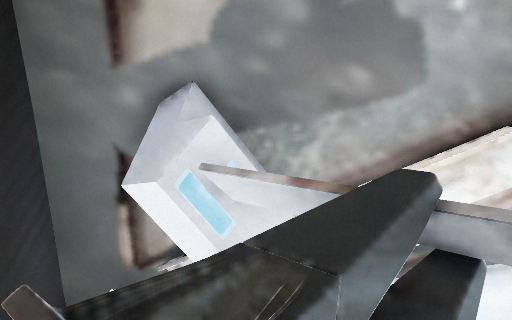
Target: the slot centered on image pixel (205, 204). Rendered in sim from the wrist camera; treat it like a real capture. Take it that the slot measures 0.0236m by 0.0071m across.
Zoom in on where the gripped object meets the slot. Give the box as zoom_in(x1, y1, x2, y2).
zoom_in(160, 70, 400, 310)
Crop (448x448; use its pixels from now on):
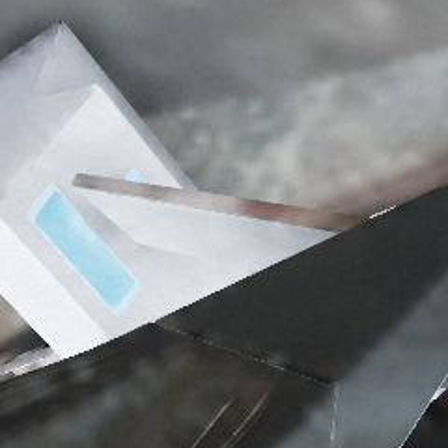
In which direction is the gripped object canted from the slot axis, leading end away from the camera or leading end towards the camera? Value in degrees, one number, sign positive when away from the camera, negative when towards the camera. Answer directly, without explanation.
3.0
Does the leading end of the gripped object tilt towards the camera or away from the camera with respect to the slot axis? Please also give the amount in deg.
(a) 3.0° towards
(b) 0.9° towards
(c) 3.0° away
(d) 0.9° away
c
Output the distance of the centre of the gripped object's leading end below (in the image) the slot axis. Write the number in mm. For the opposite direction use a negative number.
-7.2
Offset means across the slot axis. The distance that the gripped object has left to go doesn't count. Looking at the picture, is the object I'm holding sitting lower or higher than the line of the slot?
higher
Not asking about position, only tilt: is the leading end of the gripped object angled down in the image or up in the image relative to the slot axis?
up
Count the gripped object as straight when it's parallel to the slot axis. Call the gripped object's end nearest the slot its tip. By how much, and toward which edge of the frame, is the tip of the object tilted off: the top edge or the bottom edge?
9.3° toward the top edge
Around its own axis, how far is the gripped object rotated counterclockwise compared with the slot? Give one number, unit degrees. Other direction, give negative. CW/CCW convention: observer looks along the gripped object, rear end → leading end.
10.9
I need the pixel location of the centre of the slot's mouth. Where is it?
(85, 251)
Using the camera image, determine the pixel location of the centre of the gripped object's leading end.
(105, 208)
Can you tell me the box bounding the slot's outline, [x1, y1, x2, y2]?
[32, 190, 135, 311]
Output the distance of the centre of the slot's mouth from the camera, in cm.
20.4 cm
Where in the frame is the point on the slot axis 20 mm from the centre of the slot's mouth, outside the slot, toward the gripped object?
(154, 249)
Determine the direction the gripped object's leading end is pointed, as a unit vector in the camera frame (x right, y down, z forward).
[-0.59, -0.08, 0.80]
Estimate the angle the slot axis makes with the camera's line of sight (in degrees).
34.3°
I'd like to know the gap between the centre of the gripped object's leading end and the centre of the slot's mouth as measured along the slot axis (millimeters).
7.1 mm
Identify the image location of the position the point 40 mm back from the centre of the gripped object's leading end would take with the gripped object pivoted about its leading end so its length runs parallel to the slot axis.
(264, 195)
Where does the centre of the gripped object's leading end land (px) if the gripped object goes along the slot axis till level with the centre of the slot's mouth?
(82, 211)
